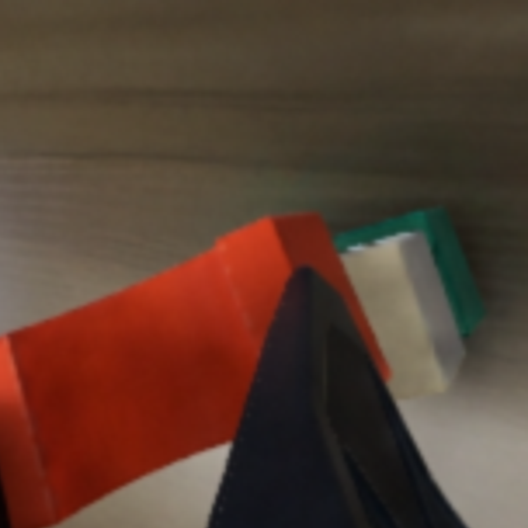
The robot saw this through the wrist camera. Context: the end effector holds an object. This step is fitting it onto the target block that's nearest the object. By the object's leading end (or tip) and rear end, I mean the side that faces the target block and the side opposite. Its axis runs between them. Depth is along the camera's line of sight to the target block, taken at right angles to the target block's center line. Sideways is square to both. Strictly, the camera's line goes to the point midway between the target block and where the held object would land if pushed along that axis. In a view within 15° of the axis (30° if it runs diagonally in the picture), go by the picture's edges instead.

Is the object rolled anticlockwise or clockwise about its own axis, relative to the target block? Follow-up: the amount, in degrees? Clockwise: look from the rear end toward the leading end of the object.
7° anticlockwise
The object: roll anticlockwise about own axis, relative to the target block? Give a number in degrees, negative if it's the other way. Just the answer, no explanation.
7
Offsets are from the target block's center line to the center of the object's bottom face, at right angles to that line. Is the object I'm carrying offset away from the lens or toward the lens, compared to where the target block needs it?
It's offset away from the lens.
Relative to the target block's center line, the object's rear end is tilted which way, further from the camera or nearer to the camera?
Nearer
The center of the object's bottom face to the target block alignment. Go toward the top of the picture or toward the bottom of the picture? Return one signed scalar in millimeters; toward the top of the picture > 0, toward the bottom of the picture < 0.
-5.3
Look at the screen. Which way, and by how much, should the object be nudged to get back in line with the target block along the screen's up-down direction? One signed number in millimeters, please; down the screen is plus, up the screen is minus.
+5.3 mm
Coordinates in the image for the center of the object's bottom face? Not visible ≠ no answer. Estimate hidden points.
(207, 346)
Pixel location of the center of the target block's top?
(280, 344)
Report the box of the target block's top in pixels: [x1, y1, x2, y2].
[145, 238, 450, 438]
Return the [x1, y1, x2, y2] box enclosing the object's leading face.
[58, 208, 394, 475]
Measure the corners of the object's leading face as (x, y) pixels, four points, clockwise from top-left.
(58, 322), (318, 208), (394, 377), (104, 475)
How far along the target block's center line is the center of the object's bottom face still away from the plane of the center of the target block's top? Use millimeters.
25.9 mm
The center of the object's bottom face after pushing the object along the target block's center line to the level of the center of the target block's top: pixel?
(262, 323)
